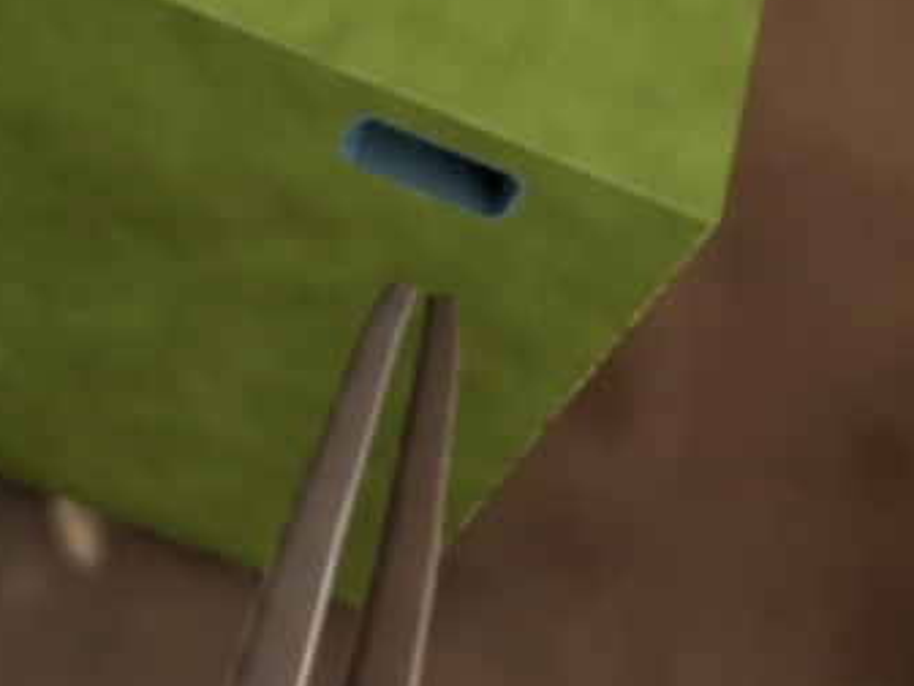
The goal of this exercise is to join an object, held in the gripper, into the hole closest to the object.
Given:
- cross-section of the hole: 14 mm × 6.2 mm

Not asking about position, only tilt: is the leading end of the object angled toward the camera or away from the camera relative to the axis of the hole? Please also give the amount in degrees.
Toward, 2 degrees

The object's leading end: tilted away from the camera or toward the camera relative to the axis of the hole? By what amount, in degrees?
Toward, 2 degrees

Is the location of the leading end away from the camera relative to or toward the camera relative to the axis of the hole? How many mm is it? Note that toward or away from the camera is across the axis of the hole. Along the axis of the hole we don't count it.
Away, 7.8 mm

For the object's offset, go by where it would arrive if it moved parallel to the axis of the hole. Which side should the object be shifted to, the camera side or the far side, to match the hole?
The camera side, 7.8 mm.

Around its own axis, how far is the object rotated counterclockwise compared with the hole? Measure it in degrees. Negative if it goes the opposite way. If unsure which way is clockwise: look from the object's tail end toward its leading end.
7

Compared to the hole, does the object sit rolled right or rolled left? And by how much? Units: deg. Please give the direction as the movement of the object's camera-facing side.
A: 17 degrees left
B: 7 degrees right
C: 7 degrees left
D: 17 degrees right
C

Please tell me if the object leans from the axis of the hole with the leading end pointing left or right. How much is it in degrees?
0 degrees

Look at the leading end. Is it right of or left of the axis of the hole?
Right

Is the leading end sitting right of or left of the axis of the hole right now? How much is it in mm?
Right, 1.7 mm
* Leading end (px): [421, 293]
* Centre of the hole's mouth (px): [431, 168]
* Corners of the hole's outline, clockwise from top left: [362, 113], [526, 181], [496, 221], [337, 156]
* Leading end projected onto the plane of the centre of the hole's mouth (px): [437, 231]
